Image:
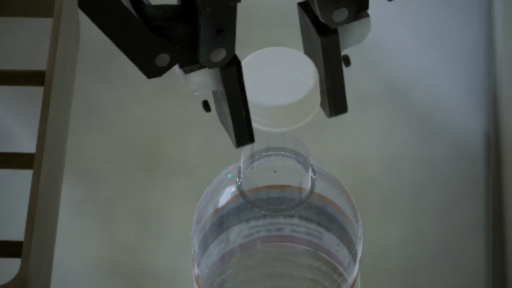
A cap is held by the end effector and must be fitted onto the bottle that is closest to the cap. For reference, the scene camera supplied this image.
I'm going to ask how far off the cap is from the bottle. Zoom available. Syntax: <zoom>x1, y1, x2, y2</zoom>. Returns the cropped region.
<zoom>140, 20, 370, 250</zoom>
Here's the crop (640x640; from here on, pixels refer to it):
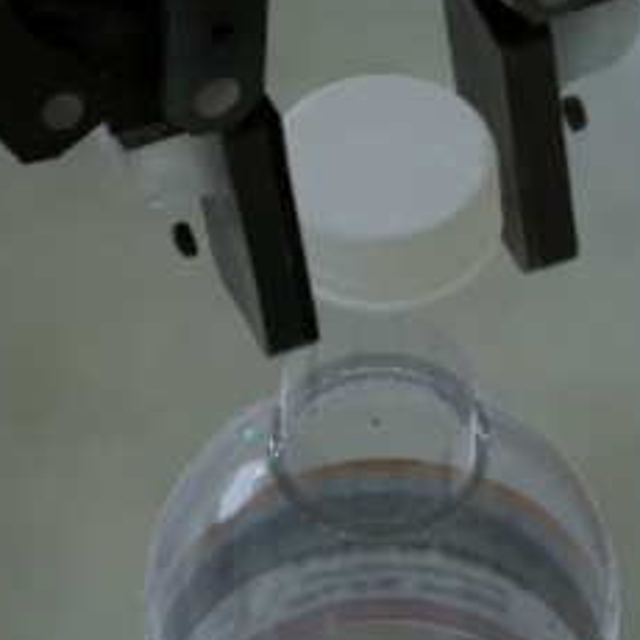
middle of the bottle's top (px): (379, 437)
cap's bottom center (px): (383, 224)
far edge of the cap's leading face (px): (383, 136)
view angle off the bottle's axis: 36°
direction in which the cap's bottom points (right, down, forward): [0.03, 0.65, 0.76]
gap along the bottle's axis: 43.4 mm
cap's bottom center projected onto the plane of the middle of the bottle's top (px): (385, 435)
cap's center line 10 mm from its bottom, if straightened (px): (383, 171)

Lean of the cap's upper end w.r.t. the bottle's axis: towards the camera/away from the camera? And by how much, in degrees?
away, 3°

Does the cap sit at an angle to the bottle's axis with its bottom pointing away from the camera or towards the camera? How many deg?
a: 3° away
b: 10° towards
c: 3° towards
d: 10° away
c

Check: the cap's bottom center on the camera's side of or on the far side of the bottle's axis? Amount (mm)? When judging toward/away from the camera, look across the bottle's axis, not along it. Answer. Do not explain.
far side, 0.3 mm

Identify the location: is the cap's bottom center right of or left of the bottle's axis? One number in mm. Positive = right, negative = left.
0.7
